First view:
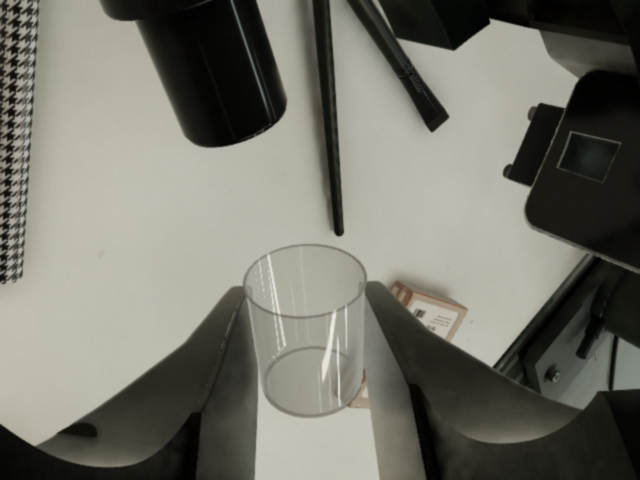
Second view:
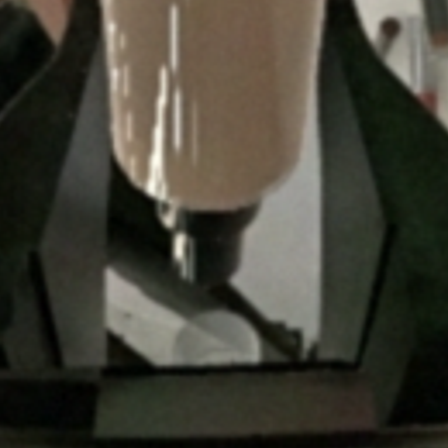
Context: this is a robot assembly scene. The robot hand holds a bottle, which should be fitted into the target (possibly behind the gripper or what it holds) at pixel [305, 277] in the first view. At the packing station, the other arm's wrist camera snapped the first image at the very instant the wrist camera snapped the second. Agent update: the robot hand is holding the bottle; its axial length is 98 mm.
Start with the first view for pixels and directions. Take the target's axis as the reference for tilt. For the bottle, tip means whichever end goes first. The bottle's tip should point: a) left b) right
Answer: a
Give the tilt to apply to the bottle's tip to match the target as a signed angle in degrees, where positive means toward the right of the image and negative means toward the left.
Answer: -13°
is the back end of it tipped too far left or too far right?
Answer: left
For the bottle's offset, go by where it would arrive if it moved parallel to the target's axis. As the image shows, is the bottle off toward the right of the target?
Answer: No
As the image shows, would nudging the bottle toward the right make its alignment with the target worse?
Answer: No
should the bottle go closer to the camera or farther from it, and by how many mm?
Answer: farther from the camera, 6 mm
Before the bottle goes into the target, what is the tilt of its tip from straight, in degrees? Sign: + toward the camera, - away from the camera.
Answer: -3°
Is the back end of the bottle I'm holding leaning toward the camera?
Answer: Yes.
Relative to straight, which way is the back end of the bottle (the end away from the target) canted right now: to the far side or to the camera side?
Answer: Camera side
